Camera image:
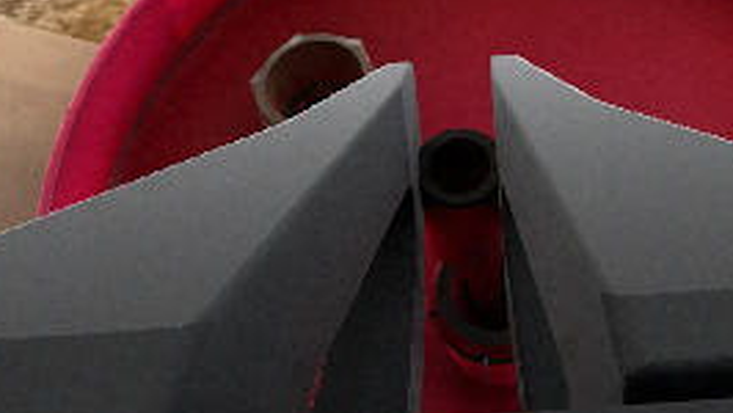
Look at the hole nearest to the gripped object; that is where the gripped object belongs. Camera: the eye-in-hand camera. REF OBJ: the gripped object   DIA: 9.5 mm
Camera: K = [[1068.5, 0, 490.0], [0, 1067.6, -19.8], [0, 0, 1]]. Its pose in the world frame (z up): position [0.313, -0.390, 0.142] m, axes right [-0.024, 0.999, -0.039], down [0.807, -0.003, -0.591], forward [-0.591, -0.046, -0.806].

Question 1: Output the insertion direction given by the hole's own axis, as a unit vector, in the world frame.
[0.00, 0.00, -1.00]
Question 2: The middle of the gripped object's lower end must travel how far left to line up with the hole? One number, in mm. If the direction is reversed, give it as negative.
-2
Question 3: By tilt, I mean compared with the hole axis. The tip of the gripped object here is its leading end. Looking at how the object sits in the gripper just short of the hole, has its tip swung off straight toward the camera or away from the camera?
Its tip has swung 3.5° toward the camera.
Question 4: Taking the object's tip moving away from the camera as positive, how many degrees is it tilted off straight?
-3.5°
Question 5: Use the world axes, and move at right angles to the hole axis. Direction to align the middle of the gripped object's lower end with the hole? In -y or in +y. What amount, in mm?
+y, 3 mm
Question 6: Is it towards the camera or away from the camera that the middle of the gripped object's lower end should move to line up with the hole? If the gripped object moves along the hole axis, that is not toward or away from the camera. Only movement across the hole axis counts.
towards
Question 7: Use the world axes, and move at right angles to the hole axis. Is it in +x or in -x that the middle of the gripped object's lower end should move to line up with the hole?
+x
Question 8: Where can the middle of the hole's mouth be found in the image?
(494, 287)
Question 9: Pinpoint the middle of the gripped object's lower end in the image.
(467, 232)
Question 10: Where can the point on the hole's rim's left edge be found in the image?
(450, 292)
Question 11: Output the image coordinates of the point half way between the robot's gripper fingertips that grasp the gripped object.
(456, 114)
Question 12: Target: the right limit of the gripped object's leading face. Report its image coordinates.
(508, 226)
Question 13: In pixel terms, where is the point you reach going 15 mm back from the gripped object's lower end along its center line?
(459, 165)
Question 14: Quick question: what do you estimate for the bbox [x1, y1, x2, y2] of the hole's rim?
[450, 245, 537, 330]
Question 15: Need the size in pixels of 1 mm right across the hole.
8.6
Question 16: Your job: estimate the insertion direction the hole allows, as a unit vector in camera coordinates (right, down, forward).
[0.04, 0.59, 0.81]
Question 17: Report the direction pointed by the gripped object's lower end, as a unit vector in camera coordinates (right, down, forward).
[0.04, 0.64, 0.77]
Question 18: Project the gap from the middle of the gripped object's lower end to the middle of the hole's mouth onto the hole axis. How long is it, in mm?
6 mm
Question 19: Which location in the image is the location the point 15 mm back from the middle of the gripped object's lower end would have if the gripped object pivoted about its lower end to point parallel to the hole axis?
(458, 173)
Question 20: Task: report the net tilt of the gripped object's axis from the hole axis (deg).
3.5°
